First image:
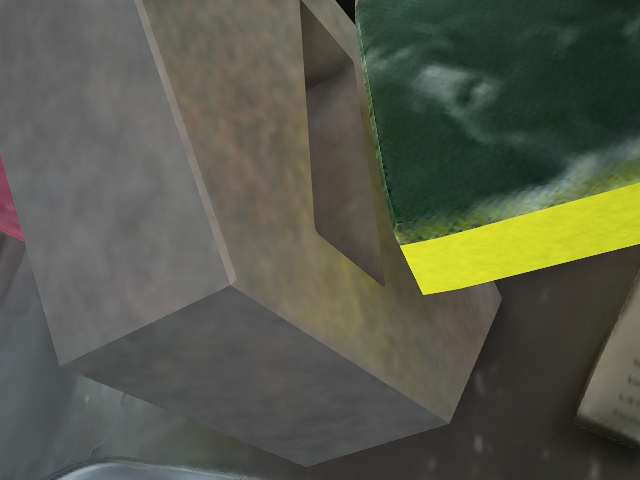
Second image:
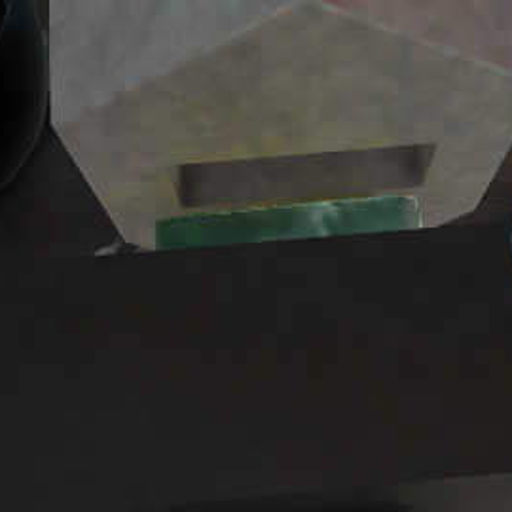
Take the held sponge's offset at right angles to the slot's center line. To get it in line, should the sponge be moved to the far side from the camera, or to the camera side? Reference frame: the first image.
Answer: To the far side from the camera, 3 mm.

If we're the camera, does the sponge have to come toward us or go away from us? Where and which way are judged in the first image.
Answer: away from us

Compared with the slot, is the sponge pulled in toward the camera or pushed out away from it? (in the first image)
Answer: Pulled in

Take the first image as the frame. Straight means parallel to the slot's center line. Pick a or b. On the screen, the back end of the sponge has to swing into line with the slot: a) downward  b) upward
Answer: b

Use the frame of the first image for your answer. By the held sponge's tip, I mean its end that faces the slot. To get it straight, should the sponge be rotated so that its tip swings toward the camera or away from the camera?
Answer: Away from the camera

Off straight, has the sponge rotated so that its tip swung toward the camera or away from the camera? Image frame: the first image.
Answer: Toward the camera

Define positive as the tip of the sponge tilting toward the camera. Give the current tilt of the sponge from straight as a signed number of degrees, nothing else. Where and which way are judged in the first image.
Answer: 10

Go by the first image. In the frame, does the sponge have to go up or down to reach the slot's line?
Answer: It has to go up in the frame.
